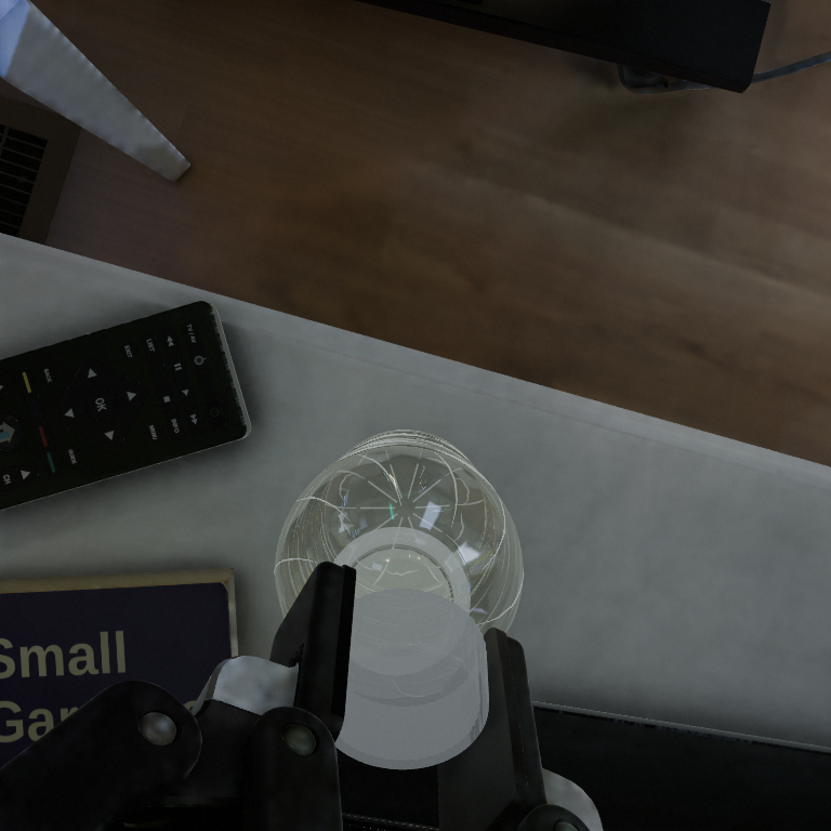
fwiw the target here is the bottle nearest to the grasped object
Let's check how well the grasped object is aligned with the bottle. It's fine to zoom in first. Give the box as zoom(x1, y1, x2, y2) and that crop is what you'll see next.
zoom(280, 490, 550, 760)
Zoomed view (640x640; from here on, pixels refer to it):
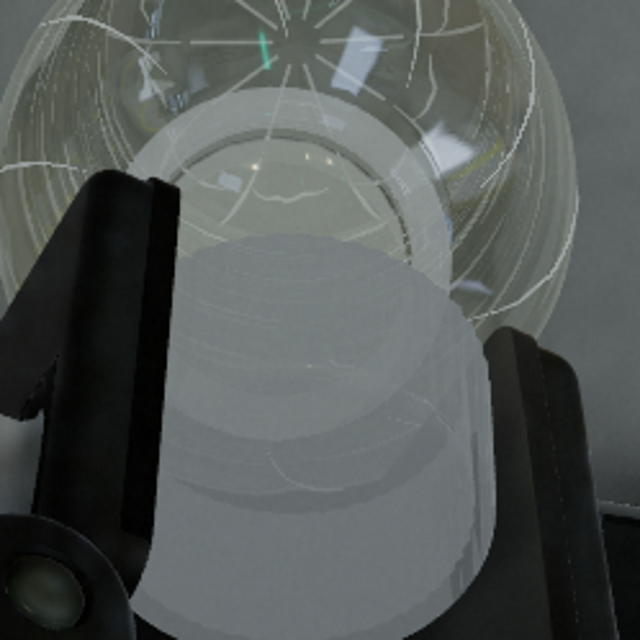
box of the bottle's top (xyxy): [130, 159, 413, 441]
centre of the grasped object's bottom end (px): (290, 387)
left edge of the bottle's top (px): (129, 300)

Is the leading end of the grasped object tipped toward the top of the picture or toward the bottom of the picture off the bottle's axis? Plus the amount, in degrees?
up, 28°

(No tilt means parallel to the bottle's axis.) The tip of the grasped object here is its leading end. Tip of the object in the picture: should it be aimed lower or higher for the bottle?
lower
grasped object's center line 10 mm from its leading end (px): (288, 488)

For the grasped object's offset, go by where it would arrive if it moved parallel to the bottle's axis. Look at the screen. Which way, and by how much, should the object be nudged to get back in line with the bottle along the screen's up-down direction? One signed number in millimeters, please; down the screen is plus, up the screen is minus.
-0.7 mm

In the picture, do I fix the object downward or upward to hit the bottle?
Fix it upward in the picture.

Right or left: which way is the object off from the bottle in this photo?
It's off to the right.
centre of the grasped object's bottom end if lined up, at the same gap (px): (264, 378)
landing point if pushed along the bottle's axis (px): (294, 308)
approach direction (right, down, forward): [0.00, -0.02, 1.00]
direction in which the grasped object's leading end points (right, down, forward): [0.01, -0.48, 0.88]
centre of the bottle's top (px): (271, 300)
